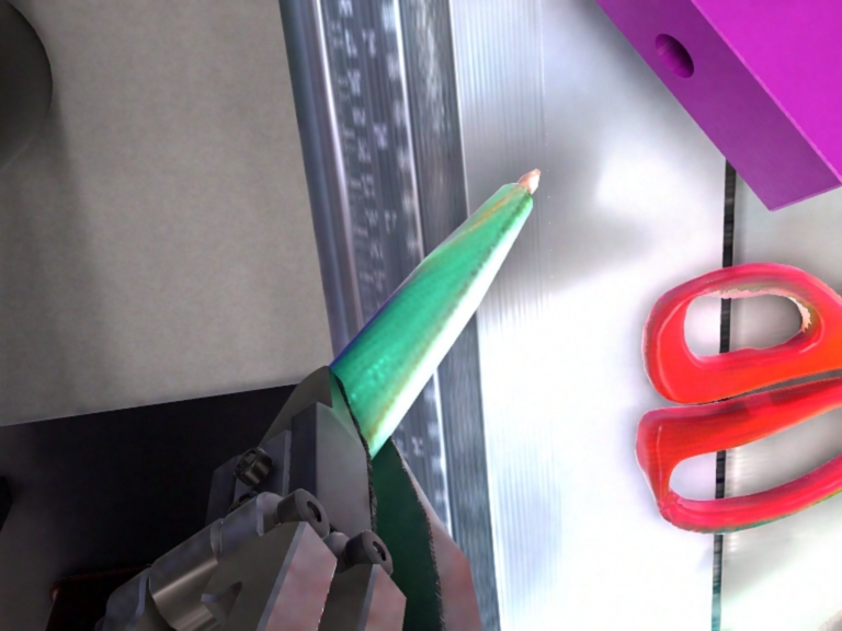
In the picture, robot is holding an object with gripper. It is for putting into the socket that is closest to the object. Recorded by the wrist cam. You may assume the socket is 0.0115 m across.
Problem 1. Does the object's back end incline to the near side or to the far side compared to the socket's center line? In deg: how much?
21° to the near side
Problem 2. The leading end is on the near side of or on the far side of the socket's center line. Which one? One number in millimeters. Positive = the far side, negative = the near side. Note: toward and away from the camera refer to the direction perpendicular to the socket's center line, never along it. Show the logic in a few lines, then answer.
Leading end at [537, 171], socket at [674, 55]
Gap along the axis ≈ 38.9 mm
Pushed straight in, it lands at [667, 63]
Its miss has a component of 9.9 px to the far side
Scale that way ≈ 2.19 px/mm
Offset = 9.9 / 2.19 = 4.5 mm
=> 4.5
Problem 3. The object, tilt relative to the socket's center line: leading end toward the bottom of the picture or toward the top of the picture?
Up
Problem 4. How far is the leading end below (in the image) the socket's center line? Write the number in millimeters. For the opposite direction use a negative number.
0.2
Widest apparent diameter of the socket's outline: 53 px
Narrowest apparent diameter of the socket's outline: 26 px
